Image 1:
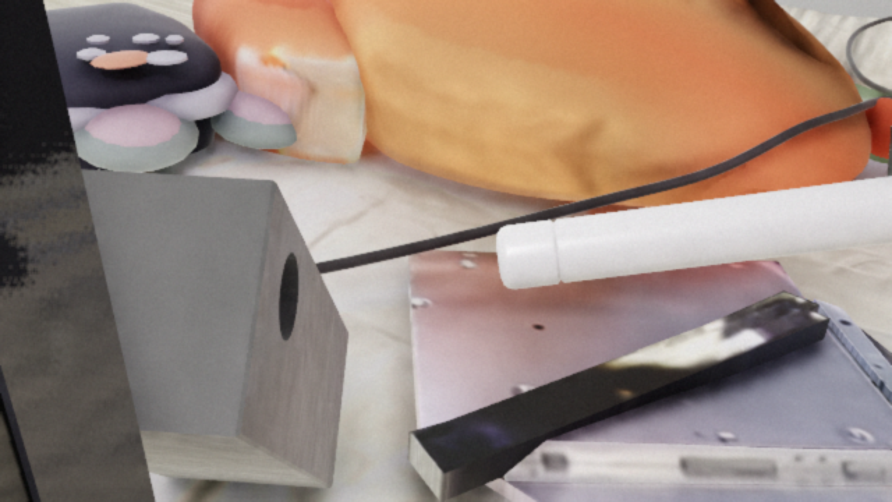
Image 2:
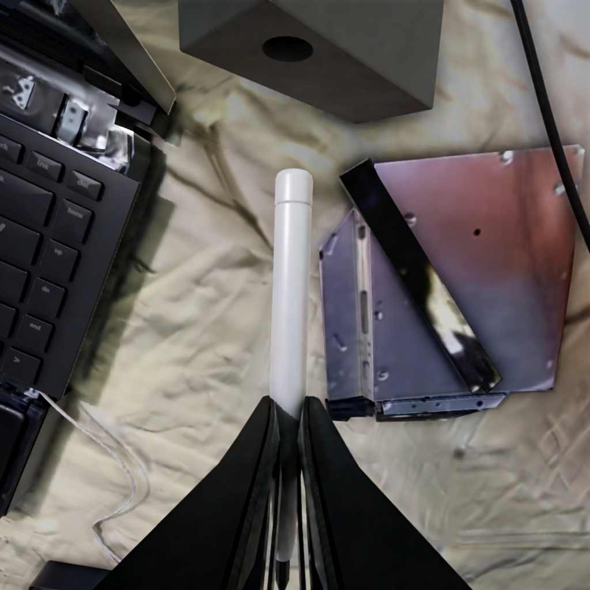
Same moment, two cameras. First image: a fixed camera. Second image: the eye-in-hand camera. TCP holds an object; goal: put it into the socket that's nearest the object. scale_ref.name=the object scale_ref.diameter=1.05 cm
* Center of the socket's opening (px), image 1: [289, 296]
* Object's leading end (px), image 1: [499, 258]
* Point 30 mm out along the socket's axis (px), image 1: [469, 307]
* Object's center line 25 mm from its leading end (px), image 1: [654, 239]
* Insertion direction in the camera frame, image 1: [-1.00, -0.06, 0.03]
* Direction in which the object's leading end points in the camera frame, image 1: [-0.98, 0.12, 0.13]
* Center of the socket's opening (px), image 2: [287, 50]
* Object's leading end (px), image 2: [294, 173]
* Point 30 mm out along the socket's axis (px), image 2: [285, 161]
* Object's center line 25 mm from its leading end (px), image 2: [291, 261]
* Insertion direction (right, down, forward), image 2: [0.03, -0.98, -0.21]
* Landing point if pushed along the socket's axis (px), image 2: [298, 35]
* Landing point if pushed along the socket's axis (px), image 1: [290, 246]
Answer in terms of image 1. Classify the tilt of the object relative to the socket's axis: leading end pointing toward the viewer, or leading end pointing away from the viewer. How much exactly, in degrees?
6 degrees away
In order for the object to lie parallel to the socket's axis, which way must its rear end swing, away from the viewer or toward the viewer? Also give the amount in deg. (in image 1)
6 degrees away
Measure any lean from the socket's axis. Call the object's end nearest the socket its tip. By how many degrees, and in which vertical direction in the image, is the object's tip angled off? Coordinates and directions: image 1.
10° down
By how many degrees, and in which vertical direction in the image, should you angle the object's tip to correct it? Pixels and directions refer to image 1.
10° up
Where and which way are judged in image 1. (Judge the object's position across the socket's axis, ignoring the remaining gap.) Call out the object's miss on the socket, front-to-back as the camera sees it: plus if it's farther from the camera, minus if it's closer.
-1.3 mm
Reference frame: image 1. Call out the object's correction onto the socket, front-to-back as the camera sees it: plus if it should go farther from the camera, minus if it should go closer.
+1.3 mm
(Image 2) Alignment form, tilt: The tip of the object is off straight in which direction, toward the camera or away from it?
The tip is off straight by 12° away from the camera.
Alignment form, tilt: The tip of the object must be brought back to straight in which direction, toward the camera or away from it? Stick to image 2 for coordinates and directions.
The tip must be brought back 12° toward the camera.
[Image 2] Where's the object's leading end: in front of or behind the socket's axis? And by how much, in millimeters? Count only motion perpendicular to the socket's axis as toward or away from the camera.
8.0 mm in front
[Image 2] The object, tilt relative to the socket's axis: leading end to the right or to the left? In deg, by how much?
0 degrees
